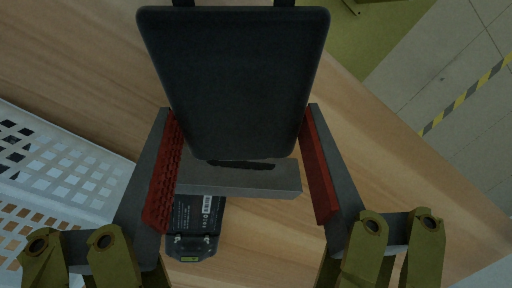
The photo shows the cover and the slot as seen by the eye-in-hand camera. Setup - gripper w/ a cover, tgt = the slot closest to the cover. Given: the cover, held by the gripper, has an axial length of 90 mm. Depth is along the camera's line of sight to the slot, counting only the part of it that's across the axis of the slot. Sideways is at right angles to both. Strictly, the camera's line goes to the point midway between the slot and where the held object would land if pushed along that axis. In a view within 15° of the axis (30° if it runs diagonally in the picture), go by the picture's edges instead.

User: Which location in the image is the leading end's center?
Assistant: [242, 157]
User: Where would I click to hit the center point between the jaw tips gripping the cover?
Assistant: [241, 114]
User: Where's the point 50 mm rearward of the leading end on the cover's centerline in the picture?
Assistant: [239, 99]
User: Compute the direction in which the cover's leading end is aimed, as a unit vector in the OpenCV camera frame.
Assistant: [-0.02, 0.59, 0.81]
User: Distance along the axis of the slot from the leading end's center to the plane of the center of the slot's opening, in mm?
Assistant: 54 mm
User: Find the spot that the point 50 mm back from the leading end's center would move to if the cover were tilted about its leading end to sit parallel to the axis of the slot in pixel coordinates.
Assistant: [266, 106]
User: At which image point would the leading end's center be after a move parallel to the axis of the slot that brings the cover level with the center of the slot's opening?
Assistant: [229, 186]
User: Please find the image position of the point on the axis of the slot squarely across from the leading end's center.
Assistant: [257, 131]
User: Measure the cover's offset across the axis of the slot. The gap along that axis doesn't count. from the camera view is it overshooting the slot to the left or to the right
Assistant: to the left
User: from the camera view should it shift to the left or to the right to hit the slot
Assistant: to the right
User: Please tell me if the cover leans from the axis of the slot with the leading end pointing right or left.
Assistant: Right
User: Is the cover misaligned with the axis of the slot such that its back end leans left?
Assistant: Yes
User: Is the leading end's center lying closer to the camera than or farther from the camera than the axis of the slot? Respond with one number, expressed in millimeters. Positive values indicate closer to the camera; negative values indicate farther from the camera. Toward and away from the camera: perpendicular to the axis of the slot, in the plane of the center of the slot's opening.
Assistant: 25
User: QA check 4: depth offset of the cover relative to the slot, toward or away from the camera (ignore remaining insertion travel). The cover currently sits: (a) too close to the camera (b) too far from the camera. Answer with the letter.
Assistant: a
